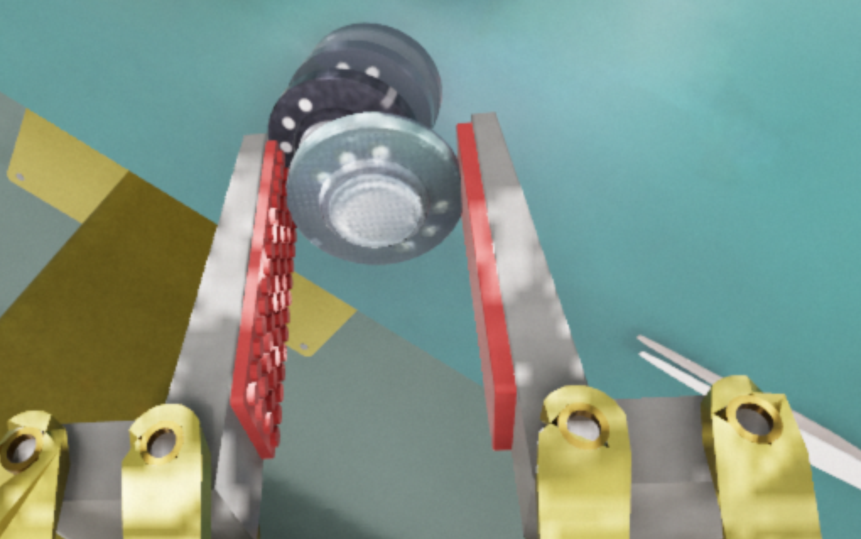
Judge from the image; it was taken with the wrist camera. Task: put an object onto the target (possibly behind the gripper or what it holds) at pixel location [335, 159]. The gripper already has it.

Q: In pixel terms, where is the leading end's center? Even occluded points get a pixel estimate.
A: (374, 185)

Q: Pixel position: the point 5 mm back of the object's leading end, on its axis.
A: (374, 200)

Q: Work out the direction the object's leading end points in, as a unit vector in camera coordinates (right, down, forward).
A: [0.06, -0.59, 0.80]

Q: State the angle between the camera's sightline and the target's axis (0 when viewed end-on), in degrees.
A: 38°

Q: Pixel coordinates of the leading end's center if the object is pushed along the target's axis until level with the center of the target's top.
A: (385, 158)

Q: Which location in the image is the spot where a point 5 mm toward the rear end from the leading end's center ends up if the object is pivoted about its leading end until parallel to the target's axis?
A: (369, 200)

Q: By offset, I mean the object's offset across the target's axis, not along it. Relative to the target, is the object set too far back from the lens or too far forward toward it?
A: Too far forward toward the lens, 5.7 mm.

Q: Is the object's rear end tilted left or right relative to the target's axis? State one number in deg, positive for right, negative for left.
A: 11

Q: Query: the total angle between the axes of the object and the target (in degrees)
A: 11°
